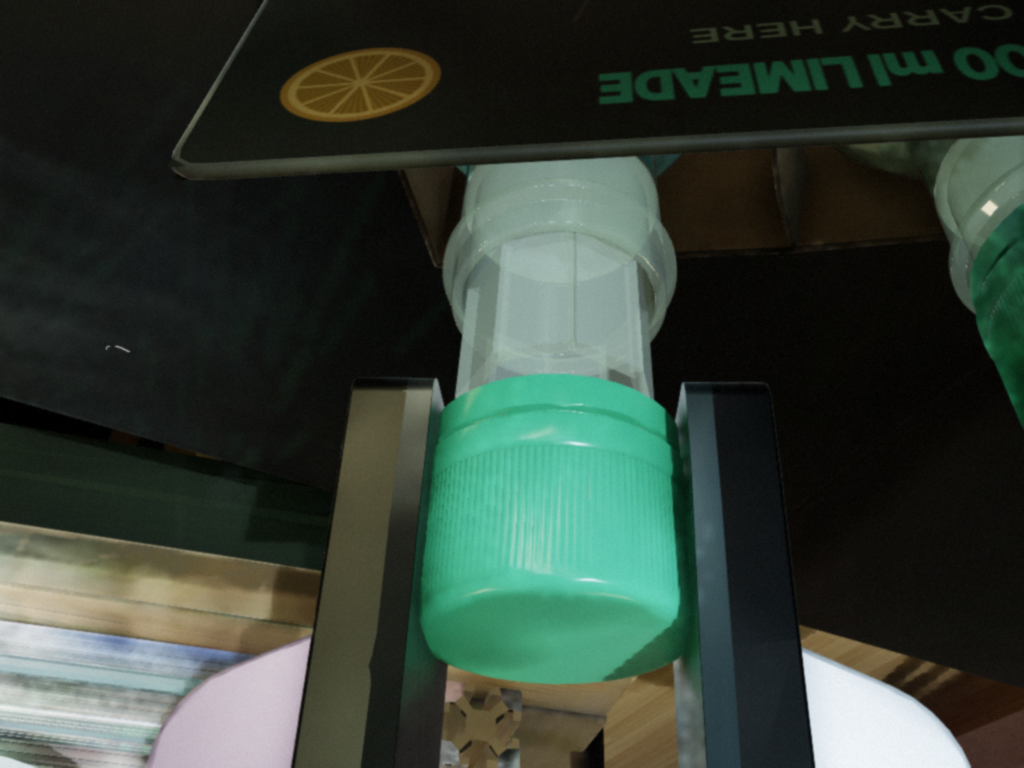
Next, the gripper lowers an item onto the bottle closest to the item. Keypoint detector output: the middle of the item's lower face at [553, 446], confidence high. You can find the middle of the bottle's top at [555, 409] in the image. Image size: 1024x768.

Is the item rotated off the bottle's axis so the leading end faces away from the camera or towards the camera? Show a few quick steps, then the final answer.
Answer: If it were straight, the item would be seen about 52° from end-on
It's seen about 58° from end-on
Its rear end leans 58 - 52 = 6° away from the camera, so its leading end points towards the camera
Answer: Towards
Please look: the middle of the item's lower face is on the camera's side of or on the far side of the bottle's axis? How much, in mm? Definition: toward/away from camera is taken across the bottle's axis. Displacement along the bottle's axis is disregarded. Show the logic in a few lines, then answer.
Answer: Leading end at [553, 446], bottle at [555, 409]
Gap along the axis ≈ 4.0 mm
Pushed straight on, it lands at [554, 414]
Its miss has a component of 4.6 px away from the camera
Scale that way ≈ 6.4 px/mm
Offset = 4.6 / 6.4 = 0.7 mm
Answer: Far side, 0.7 mm
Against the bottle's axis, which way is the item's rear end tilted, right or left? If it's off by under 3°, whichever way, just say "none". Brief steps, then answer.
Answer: Leading end at [553, 446]
10 mm back along its center line: [553, 539]
If it were straight, that would be at [552, 533]
The difference has a component of 1.5 px right
At about 11.0 px/mm, that's 1.5 / 11.0 = 0.1 mm
Its rear end leans asin(0.1 / 10) = 1° that way, so its leading end points left
Answer: none
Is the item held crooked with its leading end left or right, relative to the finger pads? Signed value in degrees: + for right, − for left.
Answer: -1
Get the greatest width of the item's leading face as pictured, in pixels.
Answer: 251 px
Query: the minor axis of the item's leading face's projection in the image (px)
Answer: 133 px
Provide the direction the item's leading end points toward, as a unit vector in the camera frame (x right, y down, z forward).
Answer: [0.03, -0.81, 0.58]
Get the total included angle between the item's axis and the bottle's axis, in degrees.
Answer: 6°
